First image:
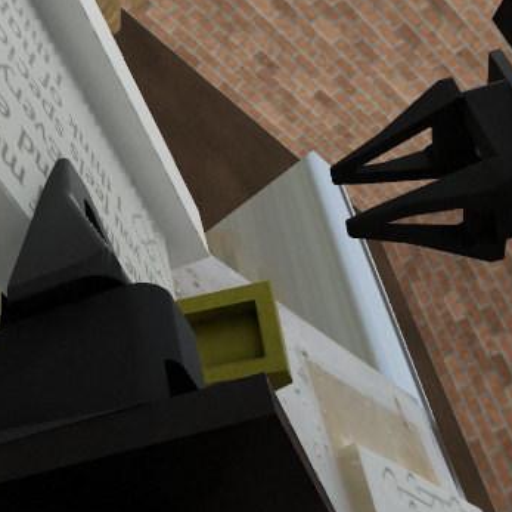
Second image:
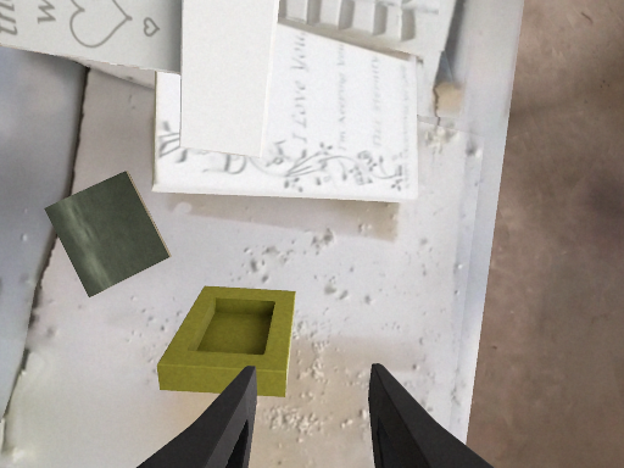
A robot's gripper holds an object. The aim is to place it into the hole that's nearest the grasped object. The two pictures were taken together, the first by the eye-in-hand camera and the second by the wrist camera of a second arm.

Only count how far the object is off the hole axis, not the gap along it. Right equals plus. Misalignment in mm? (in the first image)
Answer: -2.9 mm

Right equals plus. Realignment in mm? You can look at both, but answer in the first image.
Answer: 2.9 mm
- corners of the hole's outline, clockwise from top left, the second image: [213, 297], [275, 301], [264, 355], [186, 350]
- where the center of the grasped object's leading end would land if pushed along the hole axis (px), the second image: [232, 320]
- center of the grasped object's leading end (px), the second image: [227, 146]
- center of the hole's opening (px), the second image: [236, 323]
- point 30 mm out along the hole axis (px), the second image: [235, 278]
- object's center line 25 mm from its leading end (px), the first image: [144, 217]
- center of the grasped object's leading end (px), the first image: [162, 248]
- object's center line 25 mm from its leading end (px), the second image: [231, 93]

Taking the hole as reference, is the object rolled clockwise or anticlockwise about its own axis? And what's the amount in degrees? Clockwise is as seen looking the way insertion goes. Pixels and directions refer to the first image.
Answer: anticlockwise, 6°
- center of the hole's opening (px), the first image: [218, 335]
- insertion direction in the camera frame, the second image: [-0.06, 0.93, 0.36]
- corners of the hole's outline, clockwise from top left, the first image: [177, 315], [254, 299], [265, 357], [182, 372]

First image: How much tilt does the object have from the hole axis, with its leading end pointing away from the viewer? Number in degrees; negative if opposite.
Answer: -5

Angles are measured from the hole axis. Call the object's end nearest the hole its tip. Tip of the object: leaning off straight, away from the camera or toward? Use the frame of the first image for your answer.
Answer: Toward
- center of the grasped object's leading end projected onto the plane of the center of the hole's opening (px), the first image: [216, 339]
